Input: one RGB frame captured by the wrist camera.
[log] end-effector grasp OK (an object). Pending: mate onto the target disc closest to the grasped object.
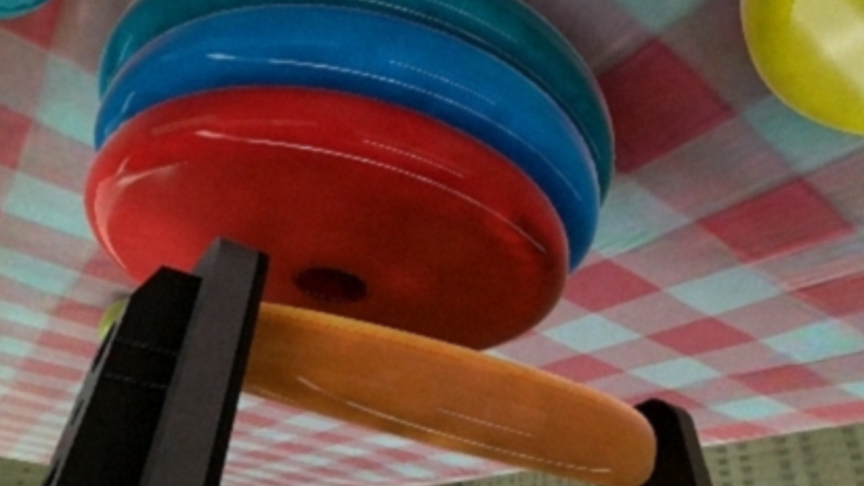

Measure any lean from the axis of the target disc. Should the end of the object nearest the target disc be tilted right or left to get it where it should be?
left
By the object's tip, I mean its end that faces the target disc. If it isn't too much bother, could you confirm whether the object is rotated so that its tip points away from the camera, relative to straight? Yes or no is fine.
No
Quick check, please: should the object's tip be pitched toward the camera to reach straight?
No
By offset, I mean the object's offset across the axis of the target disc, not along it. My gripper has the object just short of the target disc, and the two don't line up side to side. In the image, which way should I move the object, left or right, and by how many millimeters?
Left, 21.2 mm
